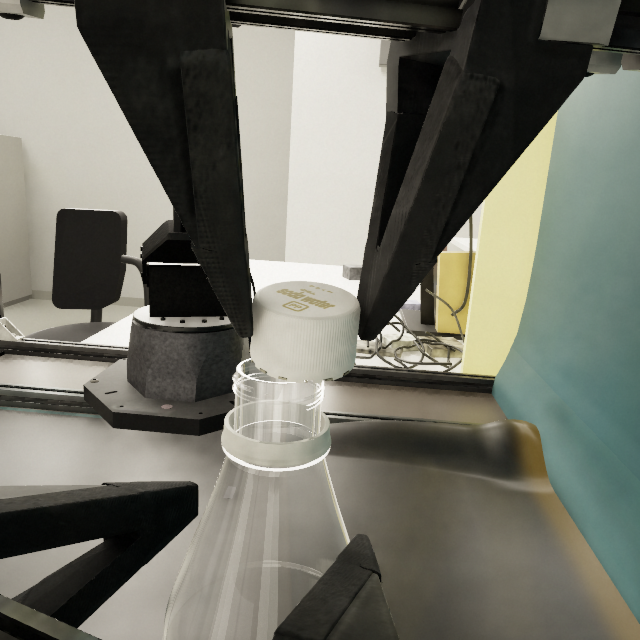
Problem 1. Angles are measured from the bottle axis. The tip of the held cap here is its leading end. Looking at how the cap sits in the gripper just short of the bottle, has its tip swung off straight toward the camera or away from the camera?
Its tip has swung 10° away from the camera.
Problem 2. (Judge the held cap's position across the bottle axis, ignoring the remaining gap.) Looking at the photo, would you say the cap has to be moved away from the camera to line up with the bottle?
No
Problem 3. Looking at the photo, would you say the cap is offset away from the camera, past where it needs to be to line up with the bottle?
Yes
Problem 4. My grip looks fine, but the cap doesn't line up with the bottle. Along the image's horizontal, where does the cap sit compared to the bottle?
To the right of it.
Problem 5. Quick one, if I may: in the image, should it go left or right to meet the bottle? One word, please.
left
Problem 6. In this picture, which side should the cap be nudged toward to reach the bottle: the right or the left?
It should be nudged toward the left.
